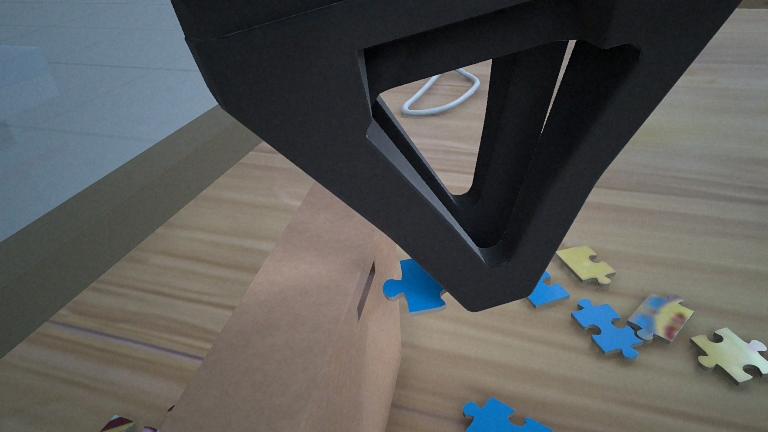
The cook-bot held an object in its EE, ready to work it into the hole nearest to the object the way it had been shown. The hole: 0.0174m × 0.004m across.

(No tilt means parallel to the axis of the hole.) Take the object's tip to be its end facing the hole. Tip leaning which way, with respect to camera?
Toward the camera.
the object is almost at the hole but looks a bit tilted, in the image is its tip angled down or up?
its tip is angled down.
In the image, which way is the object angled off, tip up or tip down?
Tip down
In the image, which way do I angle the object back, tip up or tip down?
Tip up
